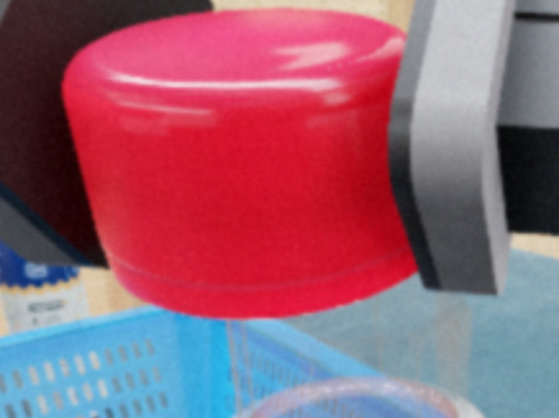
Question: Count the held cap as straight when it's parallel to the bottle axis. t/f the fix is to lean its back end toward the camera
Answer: false

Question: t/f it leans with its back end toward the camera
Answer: true

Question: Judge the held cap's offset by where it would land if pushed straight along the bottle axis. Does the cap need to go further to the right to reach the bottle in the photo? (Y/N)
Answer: Y

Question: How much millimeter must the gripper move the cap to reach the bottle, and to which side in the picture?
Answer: 5.6 mm to the right

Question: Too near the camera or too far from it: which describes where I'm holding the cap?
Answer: Too near the camera.

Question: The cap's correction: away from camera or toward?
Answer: Away from the camera.

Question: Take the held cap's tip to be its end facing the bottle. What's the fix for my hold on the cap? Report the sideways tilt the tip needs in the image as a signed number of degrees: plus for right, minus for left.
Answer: -5°

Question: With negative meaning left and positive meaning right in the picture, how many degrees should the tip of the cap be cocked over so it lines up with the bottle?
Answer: -5°

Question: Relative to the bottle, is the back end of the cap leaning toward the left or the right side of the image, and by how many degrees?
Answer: Toward the left side, 5 degrees
